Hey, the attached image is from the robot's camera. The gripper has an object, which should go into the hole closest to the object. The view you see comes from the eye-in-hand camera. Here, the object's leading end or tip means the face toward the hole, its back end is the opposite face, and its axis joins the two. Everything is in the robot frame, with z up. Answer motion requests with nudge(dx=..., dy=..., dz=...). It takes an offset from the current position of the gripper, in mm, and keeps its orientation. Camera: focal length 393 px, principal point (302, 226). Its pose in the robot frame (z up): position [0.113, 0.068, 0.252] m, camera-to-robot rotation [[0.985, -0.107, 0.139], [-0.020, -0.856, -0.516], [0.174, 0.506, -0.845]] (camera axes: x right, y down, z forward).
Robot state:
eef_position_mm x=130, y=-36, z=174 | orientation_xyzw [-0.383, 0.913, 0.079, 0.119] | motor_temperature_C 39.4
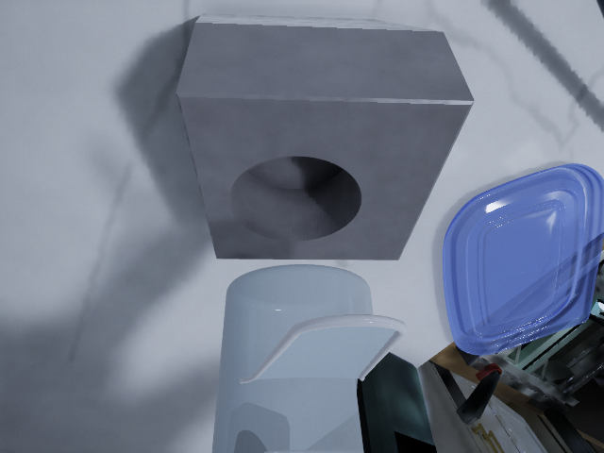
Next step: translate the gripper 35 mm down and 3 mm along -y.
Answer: nudge(dx=0, dy=-3, dz=-35)

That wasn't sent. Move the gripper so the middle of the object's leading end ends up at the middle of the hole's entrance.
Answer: nudge(dx=4, dy=15, dz=-27)
